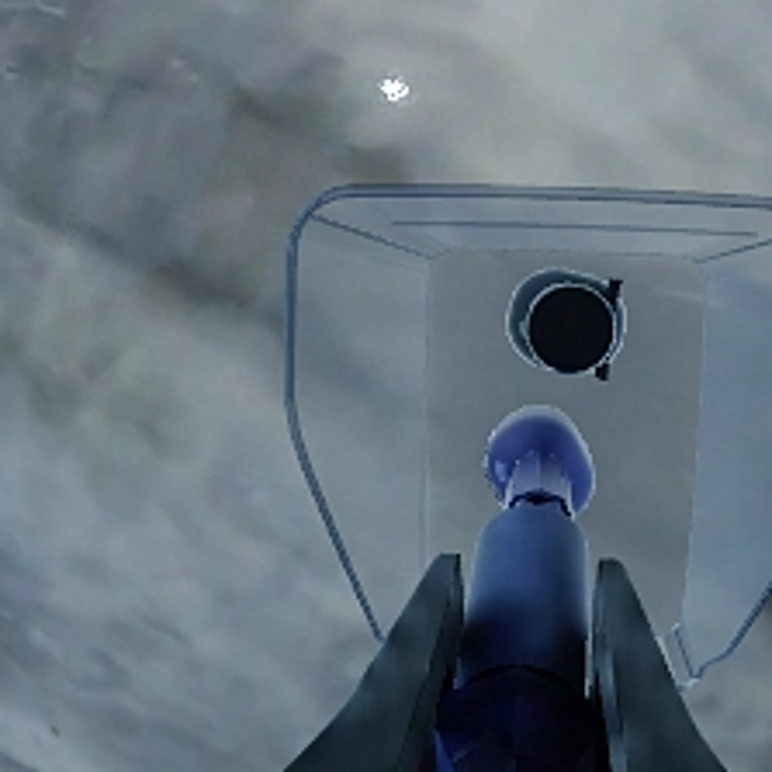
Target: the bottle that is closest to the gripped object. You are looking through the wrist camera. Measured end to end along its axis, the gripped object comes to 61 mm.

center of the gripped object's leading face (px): x=532, y=552
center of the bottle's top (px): x=537, y=523
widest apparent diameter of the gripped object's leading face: 113 px
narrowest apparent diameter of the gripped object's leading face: 93 px
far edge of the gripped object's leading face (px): x=528, y=597
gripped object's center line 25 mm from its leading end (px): x=524, y=641
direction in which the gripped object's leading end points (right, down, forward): [0.10, -0.30, 0.95]
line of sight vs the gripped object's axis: 34 degrees

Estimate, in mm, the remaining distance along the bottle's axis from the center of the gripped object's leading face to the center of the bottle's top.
Hard to tell at this size: roughly 18 to 35 mm. A closer look would settle it.
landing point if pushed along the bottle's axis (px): x=536, y=510
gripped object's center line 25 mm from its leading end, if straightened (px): x=526, y=607

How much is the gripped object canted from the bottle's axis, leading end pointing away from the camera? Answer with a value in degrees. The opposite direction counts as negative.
-14

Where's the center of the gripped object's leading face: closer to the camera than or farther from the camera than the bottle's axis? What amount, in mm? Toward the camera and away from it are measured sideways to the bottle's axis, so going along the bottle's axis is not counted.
3 mm closer

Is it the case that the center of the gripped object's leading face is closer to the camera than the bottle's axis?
yes
